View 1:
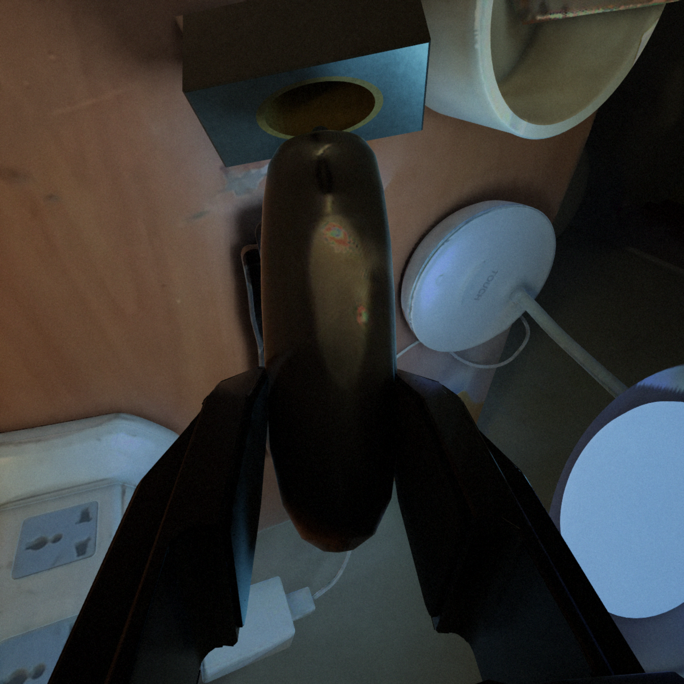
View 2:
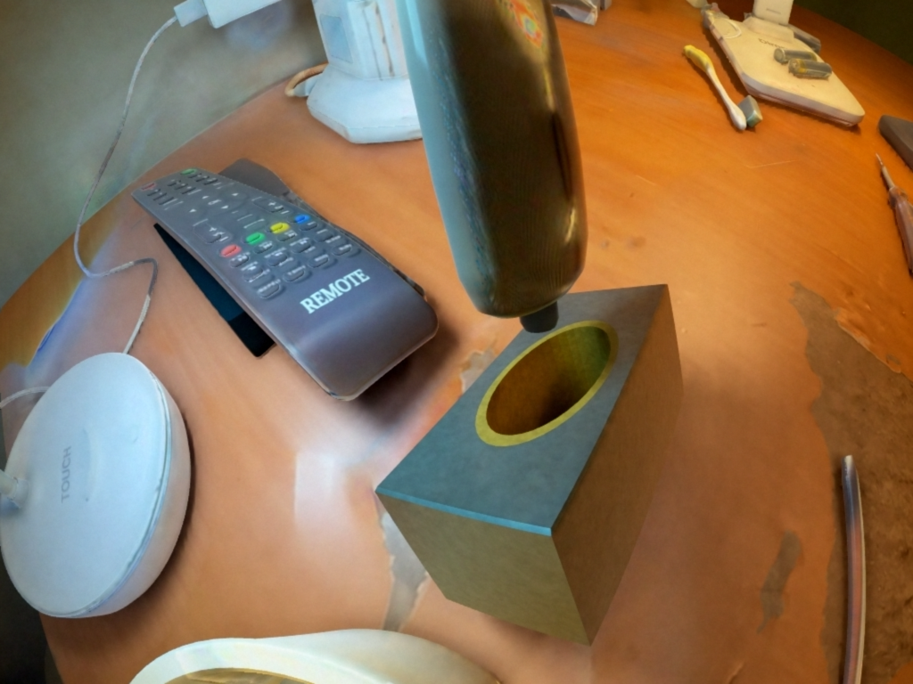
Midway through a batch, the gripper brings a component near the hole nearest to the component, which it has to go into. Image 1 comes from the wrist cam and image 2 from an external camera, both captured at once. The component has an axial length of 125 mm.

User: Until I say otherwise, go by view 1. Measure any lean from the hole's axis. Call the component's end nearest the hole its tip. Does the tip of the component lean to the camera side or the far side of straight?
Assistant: It leans to the far side, by 8.5°.
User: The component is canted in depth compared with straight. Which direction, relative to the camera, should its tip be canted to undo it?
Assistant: Toward the camera
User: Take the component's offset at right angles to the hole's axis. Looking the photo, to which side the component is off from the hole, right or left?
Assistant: Left
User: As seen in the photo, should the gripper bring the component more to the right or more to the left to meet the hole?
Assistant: It should bring it more to the right.
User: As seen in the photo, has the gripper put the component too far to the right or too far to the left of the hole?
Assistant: It has put it too far to the left.
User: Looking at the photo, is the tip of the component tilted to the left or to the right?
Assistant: To the right.
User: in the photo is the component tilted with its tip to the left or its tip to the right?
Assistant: right
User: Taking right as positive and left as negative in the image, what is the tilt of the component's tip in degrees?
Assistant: 3.1°
